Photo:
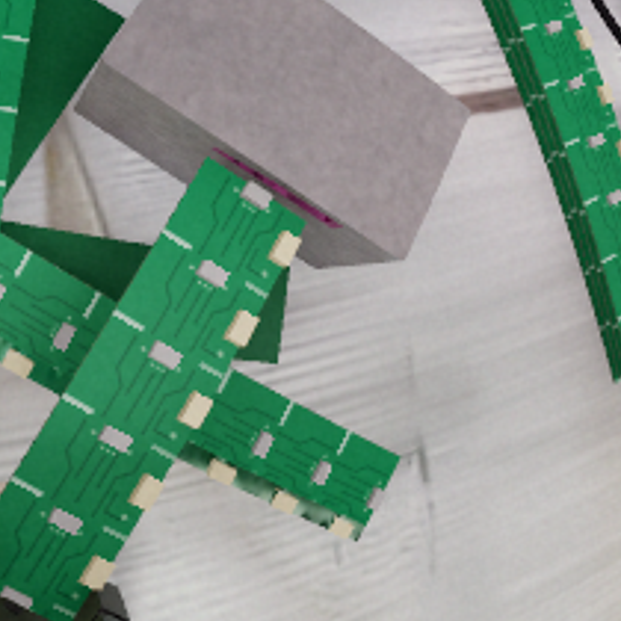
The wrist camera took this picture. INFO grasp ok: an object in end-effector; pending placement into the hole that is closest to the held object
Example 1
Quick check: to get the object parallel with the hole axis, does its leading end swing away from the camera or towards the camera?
towards
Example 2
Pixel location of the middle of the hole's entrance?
(278, 187)
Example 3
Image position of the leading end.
(258, 188)
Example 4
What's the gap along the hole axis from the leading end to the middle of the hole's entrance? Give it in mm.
2.8 mm
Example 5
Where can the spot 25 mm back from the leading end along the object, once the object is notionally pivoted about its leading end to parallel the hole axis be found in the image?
(209, 275)
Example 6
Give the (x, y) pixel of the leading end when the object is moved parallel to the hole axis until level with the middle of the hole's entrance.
(264, 179)
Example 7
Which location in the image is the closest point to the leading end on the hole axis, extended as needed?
(272, 197)
